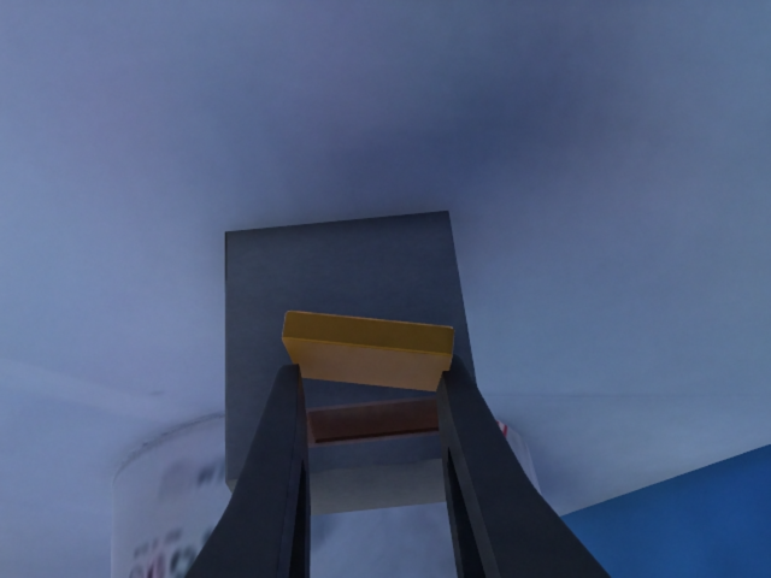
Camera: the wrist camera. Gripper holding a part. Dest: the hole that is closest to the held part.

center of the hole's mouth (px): [377, 420]
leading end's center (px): [372, 372]
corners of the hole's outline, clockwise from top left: [307, 411], [444, 398], [449, 429], [308, 443]
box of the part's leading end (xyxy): [299, 352, 446, 392]
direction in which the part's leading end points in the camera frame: [0.01, 0.32, 0.95]
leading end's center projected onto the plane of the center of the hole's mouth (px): [377, 422]
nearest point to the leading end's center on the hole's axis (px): [372, 370]
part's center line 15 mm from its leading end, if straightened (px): [369, 333]
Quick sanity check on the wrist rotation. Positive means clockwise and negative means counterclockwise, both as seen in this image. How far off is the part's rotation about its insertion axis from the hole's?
12°
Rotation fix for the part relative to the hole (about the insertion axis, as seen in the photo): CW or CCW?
CCW
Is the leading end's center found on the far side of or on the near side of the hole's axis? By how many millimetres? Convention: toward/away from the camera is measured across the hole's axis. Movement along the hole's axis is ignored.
0.4 mm to the near side
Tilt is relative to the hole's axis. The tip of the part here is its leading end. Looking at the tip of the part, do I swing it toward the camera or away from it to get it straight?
Toward
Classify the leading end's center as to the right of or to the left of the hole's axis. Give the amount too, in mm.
0.0 mm
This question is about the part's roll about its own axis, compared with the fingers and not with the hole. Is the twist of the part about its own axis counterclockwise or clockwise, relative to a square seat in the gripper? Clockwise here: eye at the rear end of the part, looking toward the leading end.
clockwise
